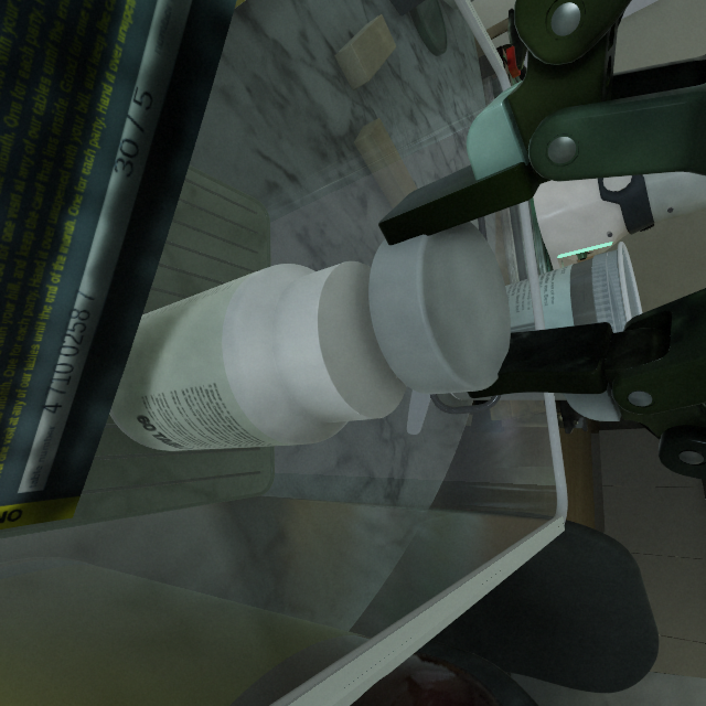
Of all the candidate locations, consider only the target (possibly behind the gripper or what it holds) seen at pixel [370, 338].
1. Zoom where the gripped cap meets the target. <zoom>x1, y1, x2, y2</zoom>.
<zoom>190, 180, 480, 470</zoom>
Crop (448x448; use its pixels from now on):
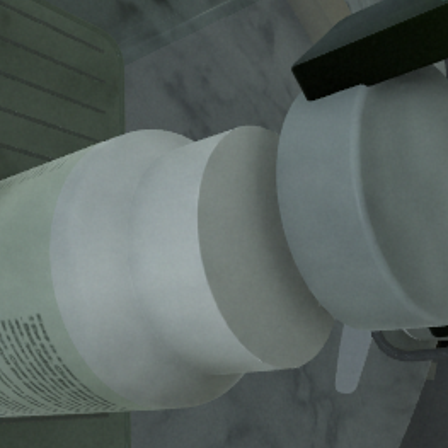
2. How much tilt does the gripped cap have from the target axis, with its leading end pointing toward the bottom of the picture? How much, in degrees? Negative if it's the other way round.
0
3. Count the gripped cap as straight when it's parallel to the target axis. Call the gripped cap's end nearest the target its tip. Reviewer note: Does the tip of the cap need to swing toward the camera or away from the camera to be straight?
The tip needs to swing 7° toward the camera.
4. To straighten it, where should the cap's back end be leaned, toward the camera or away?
It should be leaned away from the camera.
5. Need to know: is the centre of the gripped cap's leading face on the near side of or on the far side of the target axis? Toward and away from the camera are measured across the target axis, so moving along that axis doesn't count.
far side
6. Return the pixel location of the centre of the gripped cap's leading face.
(359, 203)
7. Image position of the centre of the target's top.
(279, 245)
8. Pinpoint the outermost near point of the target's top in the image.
(202, 264)
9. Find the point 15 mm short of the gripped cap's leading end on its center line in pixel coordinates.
(433, 187)
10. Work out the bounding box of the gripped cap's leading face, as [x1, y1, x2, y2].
[274, 78, 424, 331]
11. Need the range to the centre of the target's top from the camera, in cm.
11.6 cm
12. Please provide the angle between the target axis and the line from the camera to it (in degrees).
57 degrees
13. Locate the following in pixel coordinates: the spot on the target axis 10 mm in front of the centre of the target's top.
(331, 234)
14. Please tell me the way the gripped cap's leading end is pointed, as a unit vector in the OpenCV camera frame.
[-0.73, 0.13, 0.67]
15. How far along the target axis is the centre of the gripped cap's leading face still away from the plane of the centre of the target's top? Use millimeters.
6.4 mm
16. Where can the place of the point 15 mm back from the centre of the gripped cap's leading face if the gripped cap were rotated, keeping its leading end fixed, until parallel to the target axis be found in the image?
(437, 185)
